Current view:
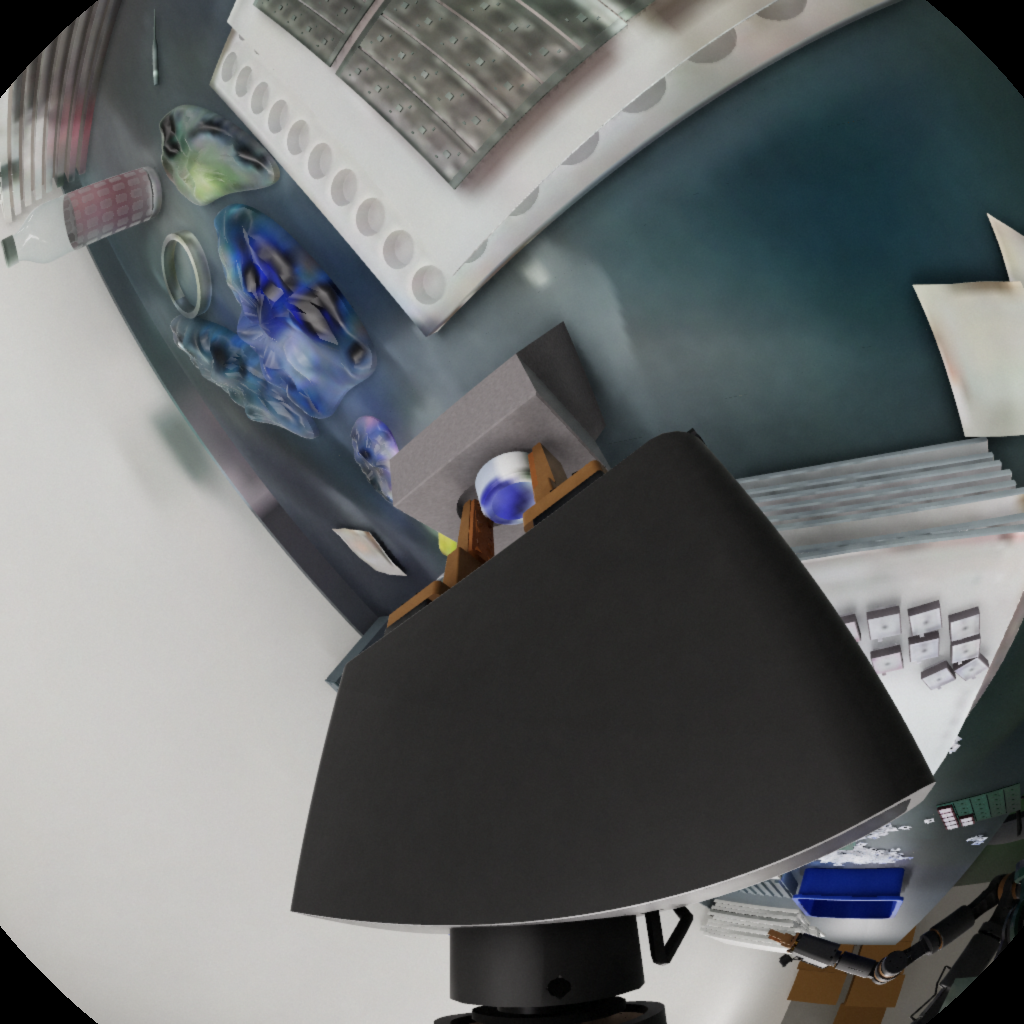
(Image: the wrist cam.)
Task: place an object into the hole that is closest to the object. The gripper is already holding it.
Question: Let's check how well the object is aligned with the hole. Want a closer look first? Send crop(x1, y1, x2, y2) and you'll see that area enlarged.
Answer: crop(380, 360, 610, 590)
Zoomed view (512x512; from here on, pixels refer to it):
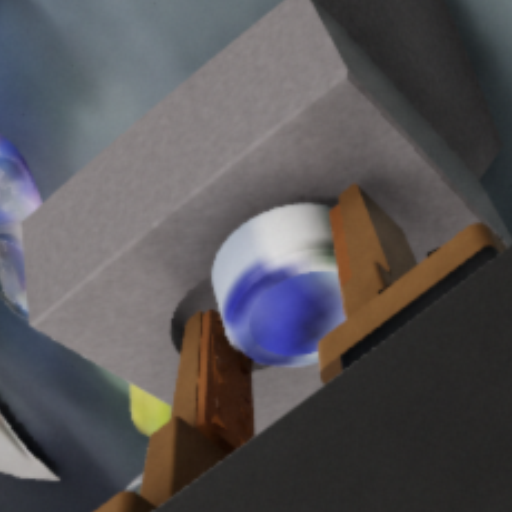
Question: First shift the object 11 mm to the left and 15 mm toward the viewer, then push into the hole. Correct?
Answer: No. That move goes the wrong way. Move the object 11 mm to the left and 15 mm away from the viewer. Then slide it straight in.
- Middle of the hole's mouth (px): (248, 320)
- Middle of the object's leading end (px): (290, 265)
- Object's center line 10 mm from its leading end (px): (303, 301)
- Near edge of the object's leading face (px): (274, 208)
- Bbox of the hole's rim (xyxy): [170, 261, 325, 373]
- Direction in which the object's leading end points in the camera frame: [-0.24, -0.73, 0.64]
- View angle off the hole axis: 48.0 deg
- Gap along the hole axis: 3 mm
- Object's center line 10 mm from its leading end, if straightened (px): (303, 301)
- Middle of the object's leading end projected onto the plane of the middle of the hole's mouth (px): (287, 256)
